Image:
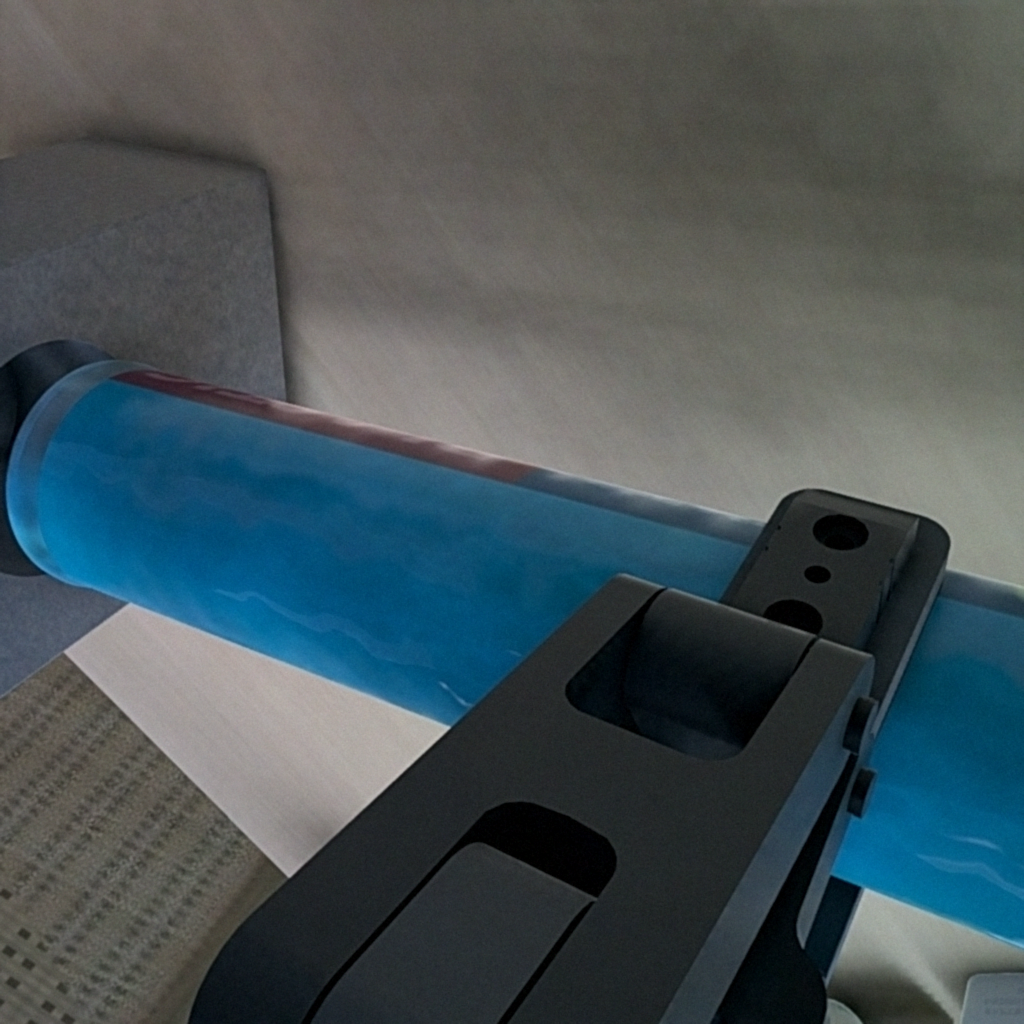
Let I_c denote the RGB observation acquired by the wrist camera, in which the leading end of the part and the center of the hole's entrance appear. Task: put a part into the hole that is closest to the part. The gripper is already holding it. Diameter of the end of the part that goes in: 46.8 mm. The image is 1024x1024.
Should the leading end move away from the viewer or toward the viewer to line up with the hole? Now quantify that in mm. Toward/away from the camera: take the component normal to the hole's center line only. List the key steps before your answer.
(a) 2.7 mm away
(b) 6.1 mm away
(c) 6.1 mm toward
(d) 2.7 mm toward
Leading end at (101, 471), hole at (55, 460)
Gap along the axis ≈ 6.6 mm
Pushed straight in, it lands at (77, 463)
Its miss has a component of 22.1 px away from the viewer
Scale that way ≈ 3.63 px/mm
Offset = 22.1 / 3.63 = 6.1 mm
Answer: c
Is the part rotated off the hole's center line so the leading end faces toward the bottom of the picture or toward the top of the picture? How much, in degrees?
1° down
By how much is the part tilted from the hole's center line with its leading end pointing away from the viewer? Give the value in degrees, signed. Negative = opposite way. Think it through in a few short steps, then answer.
If it were straight, the part would be seen about 48° from end-on
It's seen about 43° from end-on
Its tail end leans 48 - 43 = 5° toward the viewer, so its leading end points away from the viewer
Answer: 5
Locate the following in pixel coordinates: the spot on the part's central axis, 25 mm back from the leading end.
(190, 499)
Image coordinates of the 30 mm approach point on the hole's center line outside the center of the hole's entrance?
(171, 498)
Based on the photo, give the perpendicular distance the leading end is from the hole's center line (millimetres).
6.2
